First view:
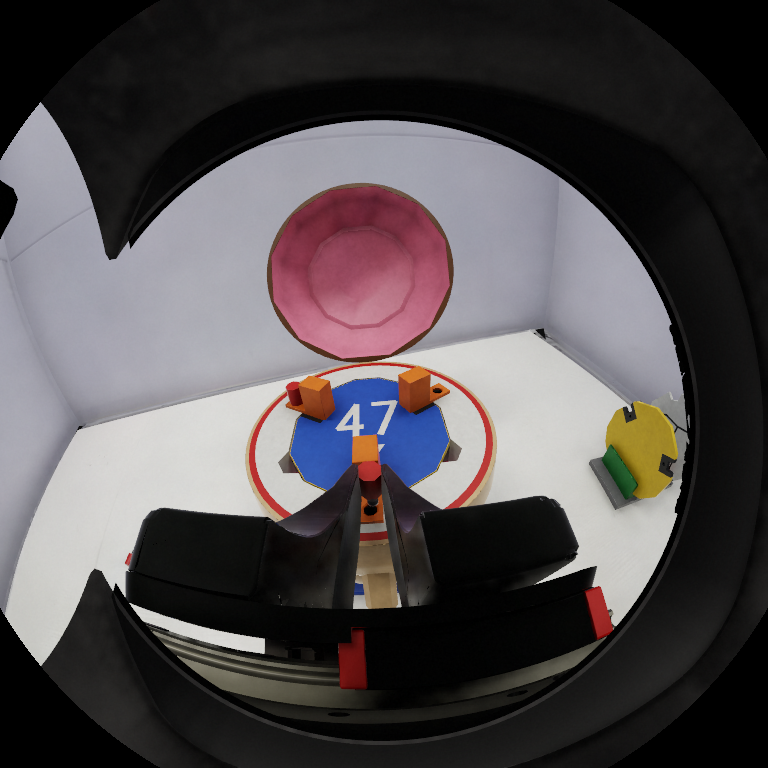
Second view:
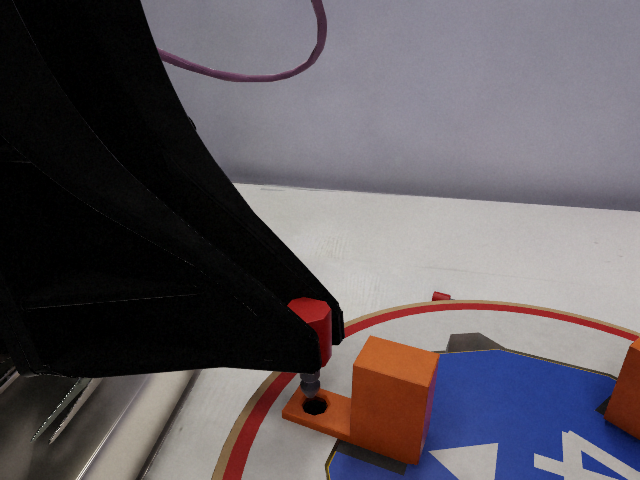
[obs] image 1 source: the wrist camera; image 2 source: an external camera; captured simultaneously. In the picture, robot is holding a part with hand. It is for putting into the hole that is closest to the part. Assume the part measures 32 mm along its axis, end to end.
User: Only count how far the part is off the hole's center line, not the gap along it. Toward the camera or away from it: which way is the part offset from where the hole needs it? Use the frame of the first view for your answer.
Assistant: Toward

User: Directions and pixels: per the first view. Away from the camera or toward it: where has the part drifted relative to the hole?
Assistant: Toward it

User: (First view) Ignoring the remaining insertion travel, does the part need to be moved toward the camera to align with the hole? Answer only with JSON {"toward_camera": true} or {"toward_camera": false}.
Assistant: {"toward_camera": false}

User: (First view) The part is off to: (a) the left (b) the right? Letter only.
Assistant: b

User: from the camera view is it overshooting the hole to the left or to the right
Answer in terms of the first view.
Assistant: to the right
